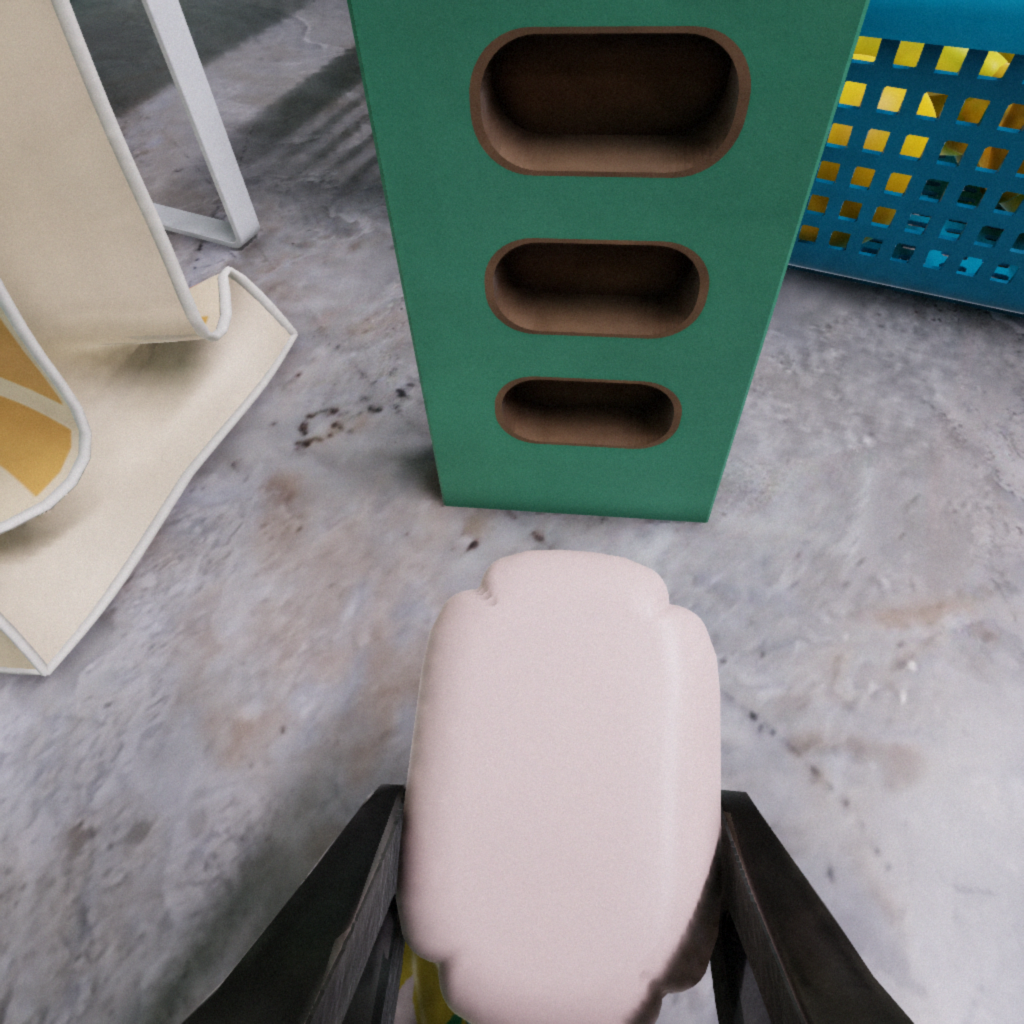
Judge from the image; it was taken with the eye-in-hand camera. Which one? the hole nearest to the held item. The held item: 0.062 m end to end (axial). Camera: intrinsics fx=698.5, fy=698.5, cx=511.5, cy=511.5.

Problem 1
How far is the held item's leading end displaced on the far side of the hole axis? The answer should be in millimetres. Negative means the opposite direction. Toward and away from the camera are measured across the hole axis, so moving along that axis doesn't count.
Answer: 0

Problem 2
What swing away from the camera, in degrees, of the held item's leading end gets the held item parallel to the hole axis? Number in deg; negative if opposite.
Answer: 17

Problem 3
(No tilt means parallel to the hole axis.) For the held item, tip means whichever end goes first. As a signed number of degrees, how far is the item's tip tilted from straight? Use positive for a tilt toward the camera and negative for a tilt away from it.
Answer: +17°
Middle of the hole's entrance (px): [594, 291]
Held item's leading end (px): [574, 555]
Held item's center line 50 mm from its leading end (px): [551, 930]
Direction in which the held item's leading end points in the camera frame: [0.09, -0.94, 0.33]
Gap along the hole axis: 65 mm
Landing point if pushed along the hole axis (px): [592, 292]
